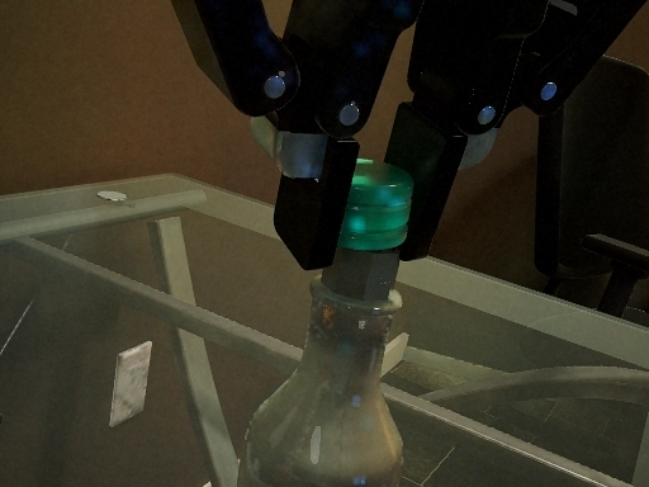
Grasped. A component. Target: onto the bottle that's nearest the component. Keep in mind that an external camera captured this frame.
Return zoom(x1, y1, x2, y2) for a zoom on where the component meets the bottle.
zoom(240, 140, 430, 330)
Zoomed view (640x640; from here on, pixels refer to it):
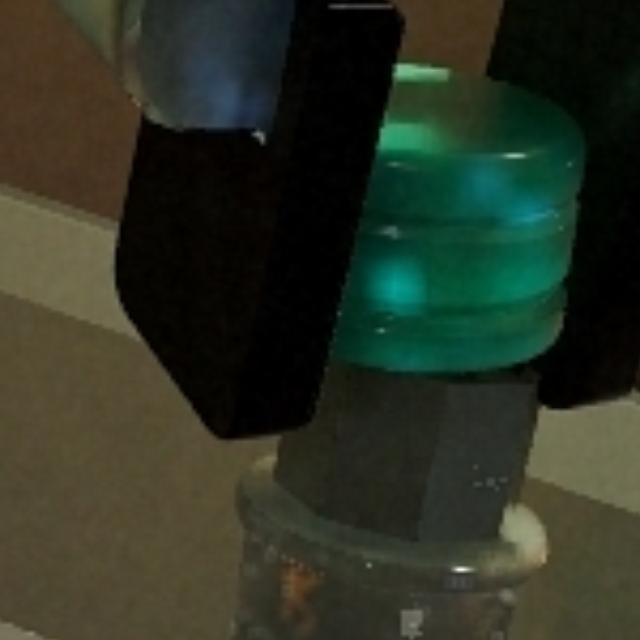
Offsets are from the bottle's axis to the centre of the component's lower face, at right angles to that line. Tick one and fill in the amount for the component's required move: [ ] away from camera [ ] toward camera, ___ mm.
Away from camera, 6.0 mm
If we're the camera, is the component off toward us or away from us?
toward us
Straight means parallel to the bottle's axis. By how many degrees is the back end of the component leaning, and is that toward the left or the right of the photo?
4°, toward the left.
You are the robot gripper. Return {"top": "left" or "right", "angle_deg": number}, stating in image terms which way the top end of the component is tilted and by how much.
{"top": "left", "angle_deg": 4}
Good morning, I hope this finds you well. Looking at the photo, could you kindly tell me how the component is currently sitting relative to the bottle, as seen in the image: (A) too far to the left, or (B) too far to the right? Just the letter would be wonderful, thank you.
A
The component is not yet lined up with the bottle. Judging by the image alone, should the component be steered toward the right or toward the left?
Toward the right
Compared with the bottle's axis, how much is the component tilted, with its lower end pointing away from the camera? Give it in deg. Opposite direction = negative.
5
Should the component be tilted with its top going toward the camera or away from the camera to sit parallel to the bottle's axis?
Away
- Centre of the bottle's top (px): [427, 341]
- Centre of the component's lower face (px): [396, 312]
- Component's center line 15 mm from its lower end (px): [420, 130]
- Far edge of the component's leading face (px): [407, 259]
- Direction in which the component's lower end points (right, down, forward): [-0.11, 0.92, 0.37]
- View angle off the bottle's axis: 74°
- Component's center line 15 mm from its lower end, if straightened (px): [433, 128]
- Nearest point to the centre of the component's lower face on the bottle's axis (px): [436, 300]
